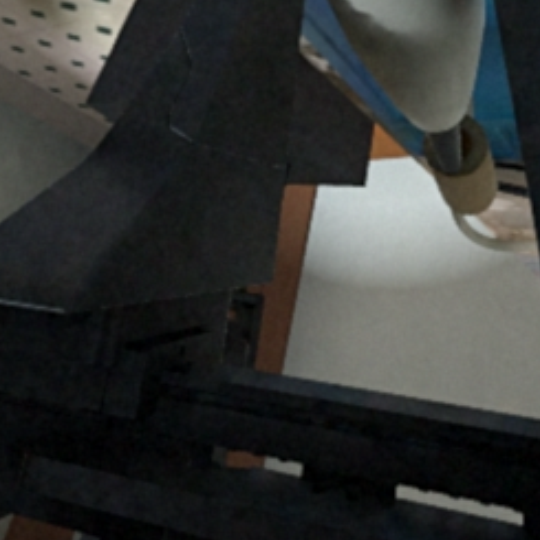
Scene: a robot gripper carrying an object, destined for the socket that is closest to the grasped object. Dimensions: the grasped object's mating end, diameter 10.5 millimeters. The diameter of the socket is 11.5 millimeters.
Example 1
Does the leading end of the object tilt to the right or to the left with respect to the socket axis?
Left

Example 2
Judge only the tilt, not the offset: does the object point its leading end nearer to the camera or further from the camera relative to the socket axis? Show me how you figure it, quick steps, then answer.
If it were straight, the object would be seen about 21° from end-on
It's seen about 23° from end-on
Its rear end leans 23 - 21 = 2° further from the camera, so its leading end points nearer to the camera
Answer: Nearer

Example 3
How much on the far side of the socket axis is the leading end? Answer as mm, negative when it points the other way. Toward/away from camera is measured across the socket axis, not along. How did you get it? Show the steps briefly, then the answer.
Leading end at [451, 164], socket at [454, 143]
Gap along the axis ≈ 2.1 mm
Pushed straight in, it lands at [452, 167]
Its miss has a component of 21.8 px nearer to the camera
Scale that way ≈ 3.22 px/mm
Offset = 21.8 / 3.22 = 6.8 mm
Answer: -6.8

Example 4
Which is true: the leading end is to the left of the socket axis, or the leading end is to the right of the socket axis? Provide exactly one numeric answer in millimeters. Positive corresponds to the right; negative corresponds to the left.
-3.2
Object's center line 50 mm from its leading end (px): [430, 83]
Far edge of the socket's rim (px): [449, 126]
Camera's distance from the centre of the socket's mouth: 21.6 cm
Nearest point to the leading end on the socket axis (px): [454, 140]
